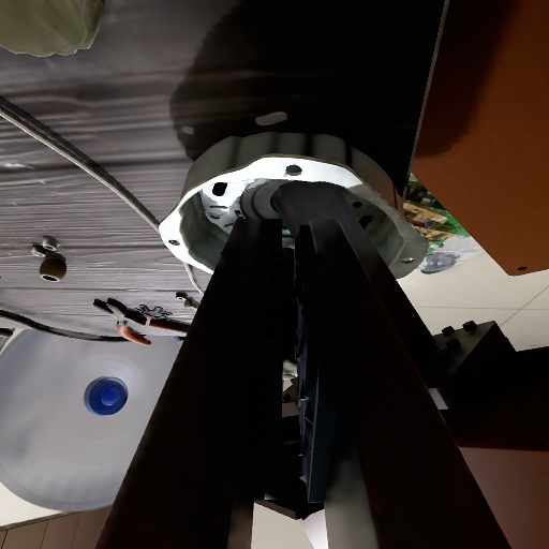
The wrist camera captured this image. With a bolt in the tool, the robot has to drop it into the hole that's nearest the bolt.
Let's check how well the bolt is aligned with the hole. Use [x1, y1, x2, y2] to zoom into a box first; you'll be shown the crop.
[100, 130, 390, 420]
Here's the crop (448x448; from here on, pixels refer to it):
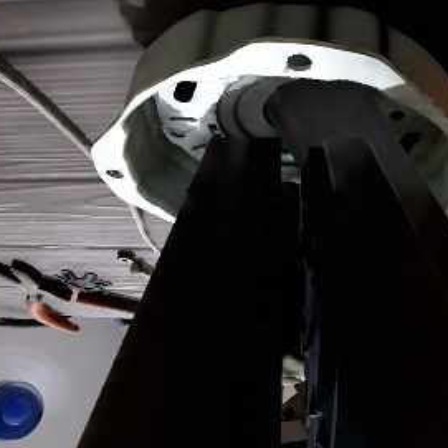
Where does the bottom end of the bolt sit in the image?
[286, 186]
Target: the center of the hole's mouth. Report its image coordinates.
[299, 62]
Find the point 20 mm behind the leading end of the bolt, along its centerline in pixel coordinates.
[286, 306]
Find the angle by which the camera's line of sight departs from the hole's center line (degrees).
49
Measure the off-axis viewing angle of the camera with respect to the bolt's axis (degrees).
57
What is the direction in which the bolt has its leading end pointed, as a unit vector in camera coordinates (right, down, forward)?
[0.02, -0.87, 0.49]
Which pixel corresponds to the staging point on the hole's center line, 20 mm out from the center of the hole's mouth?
[290, 157]
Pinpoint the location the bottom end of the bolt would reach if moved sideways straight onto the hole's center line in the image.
[287, 191]
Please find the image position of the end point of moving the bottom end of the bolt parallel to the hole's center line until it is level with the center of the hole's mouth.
[298, 55]
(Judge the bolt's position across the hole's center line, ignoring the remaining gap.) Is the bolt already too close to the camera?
Yes
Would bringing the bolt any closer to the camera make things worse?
Yes
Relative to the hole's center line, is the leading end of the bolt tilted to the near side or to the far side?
Far side
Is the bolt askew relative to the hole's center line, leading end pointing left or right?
Left
